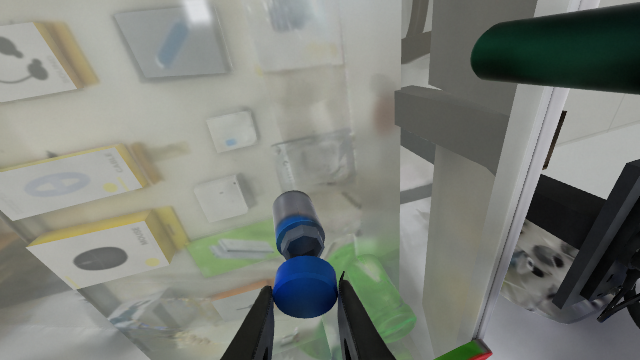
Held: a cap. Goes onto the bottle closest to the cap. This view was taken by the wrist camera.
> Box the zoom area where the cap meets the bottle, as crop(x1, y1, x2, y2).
crop(230, 200, 340, 310)
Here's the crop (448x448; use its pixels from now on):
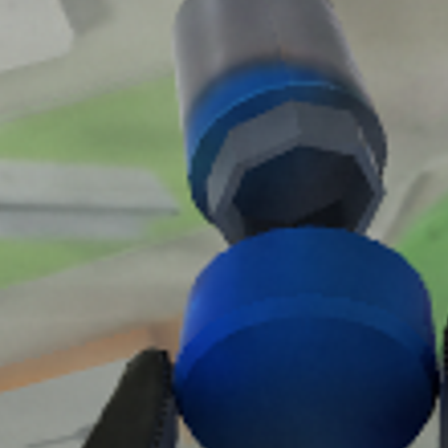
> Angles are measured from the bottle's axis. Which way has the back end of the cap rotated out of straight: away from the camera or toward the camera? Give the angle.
Toward the camera, 2°
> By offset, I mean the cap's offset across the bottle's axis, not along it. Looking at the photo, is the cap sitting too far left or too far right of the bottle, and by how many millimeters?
Too far left, 2.1 mm
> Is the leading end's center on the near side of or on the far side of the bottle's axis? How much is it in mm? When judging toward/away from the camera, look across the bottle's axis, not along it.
Far side, 1.4 mm
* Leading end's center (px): (309, 319)
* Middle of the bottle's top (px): (300, 205)
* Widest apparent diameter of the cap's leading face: 249 px
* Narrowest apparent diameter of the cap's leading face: 175 px
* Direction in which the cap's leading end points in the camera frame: [-0.04, -0.45, 0.89]
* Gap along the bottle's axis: 14.6 mm
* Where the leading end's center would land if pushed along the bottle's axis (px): (285, 219)
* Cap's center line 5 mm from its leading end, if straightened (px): (318, 359)
